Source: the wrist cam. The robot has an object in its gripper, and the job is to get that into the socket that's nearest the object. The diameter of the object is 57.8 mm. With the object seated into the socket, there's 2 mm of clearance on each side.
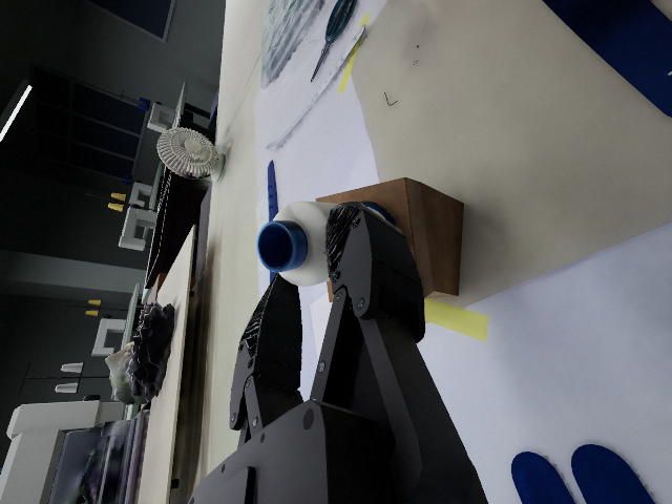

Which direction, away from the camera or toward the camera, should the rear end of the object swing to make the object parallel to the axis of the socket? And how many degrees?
0 degrees

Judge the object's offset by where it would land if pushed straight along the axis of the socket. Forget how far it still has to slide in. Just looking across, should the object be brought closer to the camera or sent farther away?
farther away

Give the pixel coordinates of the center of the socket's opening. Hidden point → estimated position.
(364, 237)

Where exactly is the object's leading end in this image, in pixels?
(365, 237)

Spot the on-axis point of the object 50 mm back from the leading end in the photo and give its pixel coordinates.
(334, 241)

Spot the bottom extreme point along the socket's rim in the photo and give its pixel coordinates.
(367, 273)

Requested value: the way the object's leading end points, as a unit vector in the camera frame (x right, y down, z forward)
[0.53, -0.09, 0.84]

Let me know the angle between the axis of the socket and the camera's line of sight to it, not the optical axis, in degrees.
27 degrees

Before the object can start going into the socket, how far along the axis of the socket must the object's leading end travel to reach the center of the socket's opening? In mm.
2.7 mm

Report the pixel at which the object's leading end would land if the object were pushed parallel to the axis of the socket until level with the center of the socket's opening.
(367, 237)

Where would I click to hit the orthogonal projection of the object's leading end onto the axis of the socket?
(362, 237)

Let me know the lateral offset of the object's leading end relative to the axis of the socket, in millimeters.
2.9 mm
